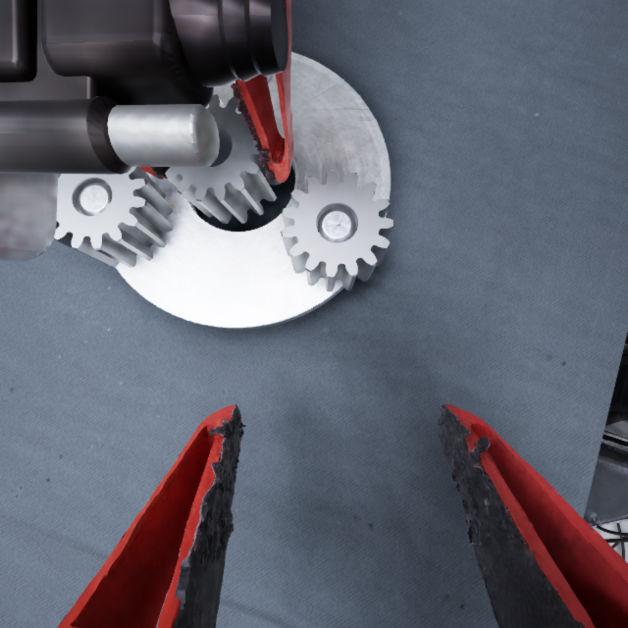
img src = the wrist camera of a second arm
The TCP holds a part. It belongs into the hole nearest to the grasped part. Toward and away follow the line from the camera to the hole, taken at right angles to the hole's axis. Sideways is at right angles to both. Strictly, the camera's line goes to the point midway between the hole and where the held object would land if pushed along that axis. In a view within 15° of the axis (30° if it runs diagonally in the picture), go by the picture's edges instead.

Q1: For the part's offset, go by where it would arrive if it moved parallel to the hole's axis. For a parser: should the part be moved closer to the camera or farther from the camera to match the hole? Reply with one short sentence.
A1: It should be moved farther from the camera.
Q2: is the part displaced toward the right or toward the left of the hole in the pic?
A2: toward the left
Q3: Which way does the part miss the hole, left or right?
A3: left
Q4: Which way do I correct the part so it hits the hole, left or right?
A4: right
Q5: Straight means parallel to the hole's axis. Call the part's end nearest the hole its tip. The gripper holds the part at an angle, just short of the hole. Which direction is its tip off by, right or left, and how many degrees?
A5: Right, 7 degrees
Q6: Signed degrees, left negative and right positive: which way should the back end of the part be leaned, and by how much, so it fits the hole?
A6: +7°
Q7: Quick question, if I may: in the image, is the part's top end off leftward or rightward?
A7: It is off 7° leftward.
